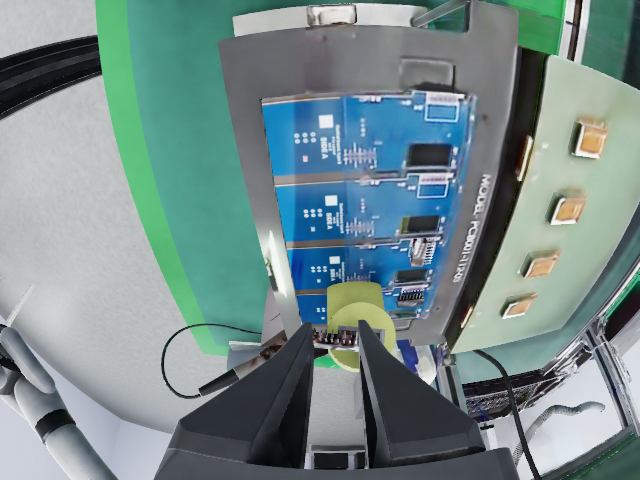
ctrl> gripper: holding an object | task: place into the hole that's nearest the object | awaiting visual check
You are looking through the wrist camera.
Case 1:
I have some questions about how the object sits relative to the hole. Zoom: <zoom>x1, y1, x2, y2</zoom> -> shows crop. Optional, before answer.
<zoom>280, 270, 430, 420</zoom>
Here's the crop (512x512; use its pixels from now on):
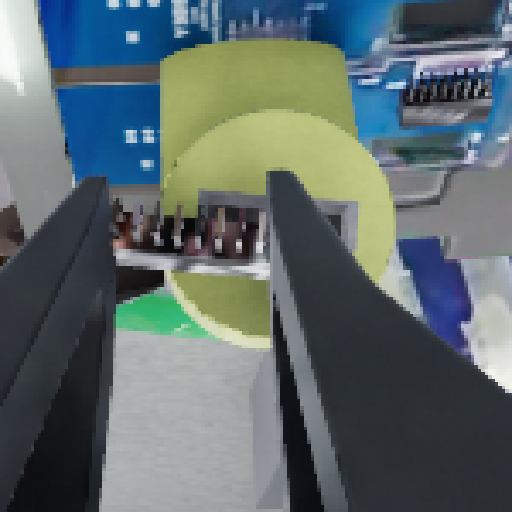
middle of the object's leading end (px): (192, 254)
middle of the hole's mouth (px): (277, 221)
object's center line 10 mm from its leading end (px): (189, 233)
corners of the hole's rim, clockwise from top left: (209, 193), (348, 204), (346, 248), (204, 236)
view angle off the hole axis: 12.1°
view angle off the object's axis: 15.9°
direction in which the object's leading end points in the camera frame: [0.09, 0.59, 0.80]
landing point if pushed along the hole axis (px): (194, 282)
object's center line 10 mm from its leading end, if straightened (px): (191, 241)
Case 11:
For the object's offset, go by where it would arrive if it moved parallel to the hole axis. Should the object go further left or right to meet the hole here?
right
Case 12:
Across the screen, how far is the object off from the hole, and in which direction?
13.7 mm to the left
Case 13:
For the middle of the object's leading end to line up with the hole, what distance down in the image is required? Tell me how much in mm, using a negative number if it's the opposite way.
-9.8
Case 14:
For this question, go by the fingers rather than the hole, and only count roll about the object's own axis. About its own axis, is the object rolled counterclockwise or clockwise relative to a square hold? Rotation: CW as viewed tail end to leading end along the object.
clockwise
